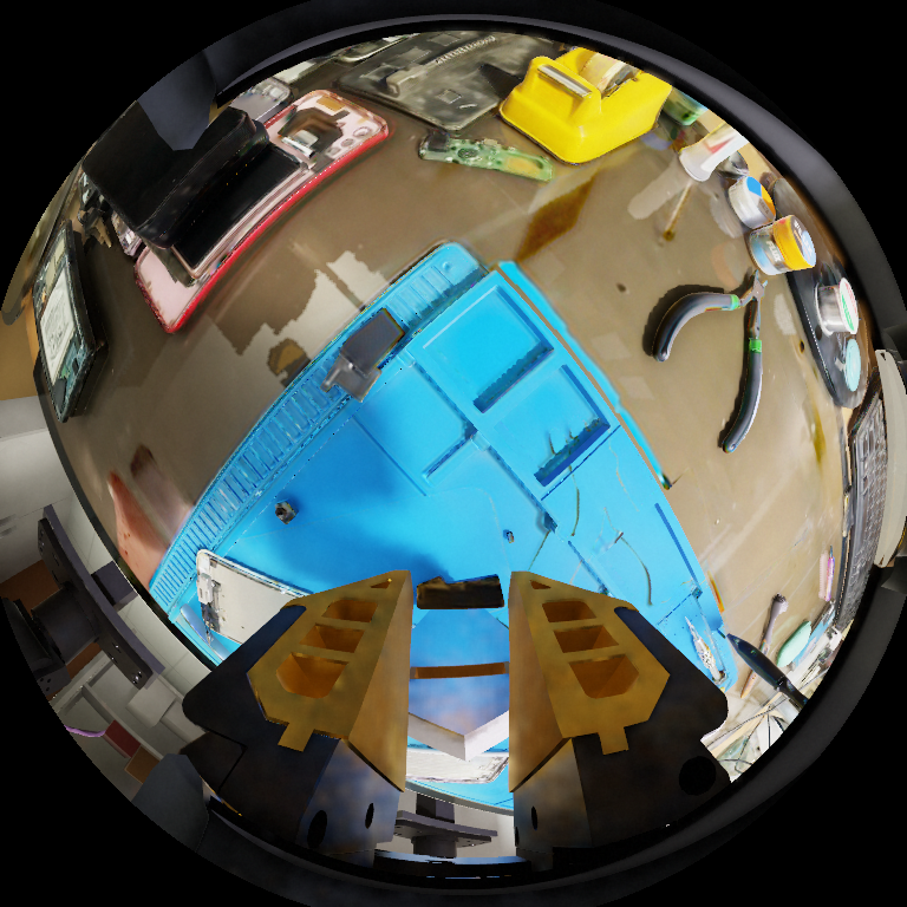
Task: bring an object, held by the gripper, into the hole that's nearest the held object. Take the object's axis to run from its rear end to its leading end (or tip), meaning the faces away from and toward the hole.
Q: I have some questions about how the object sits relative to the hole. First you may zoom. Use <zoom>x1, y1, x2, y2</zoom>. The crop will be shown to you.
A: <zoom>340, 520, 540, 720</zoom>
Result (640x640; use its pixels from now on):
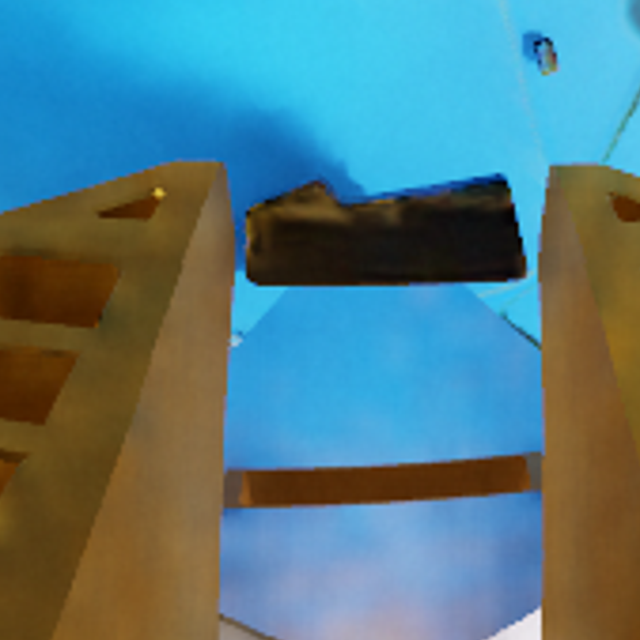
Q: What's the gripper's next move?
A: Tilt the object's rear end 8° to the near side, pivoting on its leading end. Turn it 3° counterclockwise, as seen from its rear end. Shift the object 1 mm left and 5 mm to the near side. Then guide it straight in.
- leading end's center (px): (387, 282)
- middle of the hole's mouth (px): (385, 483)
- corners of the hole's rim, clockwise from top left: (242, 470), (525, 454), (532, 489), (239, 505)
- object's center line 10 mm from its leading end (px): (384, 190)
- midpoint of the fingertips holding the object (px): (387, 195)
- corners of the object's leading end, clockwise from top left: (252, 277), (523, 271), (526, 282), (249, 287)
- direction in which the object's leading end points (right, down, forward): [0.03, 1.00, 0.05]
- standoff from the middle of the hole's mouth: 24 mm
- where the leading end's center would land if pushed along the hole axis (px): (395, 450)
